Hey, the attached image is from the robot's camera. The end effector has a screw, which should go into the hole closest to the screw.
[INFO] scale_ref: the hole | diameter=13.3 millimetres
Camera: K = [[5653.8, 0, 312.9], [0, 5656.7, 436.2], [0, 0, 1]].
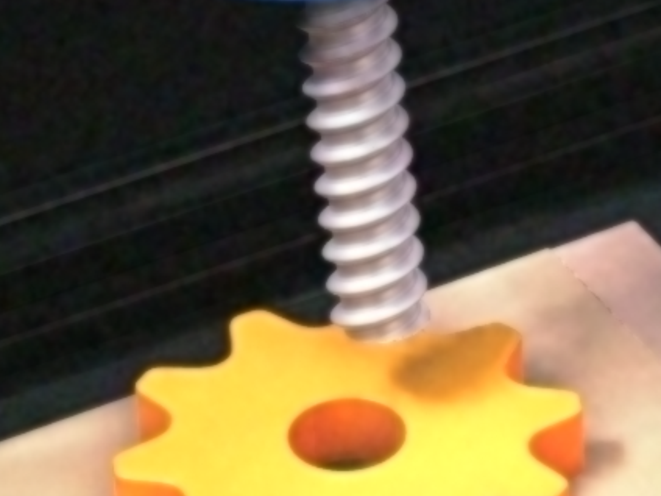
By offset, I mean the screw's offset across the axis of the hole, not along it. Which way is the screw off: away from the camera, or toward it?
away

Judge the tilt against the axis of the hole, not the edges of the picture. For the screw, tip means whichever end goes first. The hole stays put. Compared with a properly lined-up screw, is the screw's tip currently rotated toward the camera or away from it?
The tip is rotated 12° toward the camera.

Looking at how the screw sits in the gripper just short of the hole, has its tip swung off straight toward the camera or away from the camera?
Its tip has swung 12° toward the camera.

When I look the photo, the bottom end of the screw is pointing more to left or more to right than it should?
right

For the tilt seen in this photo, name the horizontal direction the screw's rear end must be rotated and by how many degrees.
Right, 3°

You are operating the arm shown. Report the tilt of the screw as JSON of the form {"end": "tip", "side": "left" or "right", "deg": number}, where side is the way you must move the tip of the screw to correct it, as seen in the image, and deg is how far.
{"end": "tip", "side": "left", "deg": 3}

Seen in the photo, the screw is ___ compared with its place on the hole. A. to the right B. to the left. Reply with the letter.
A

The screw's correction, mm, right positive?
-5.0 mm

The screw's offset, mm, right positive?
5.0 mm
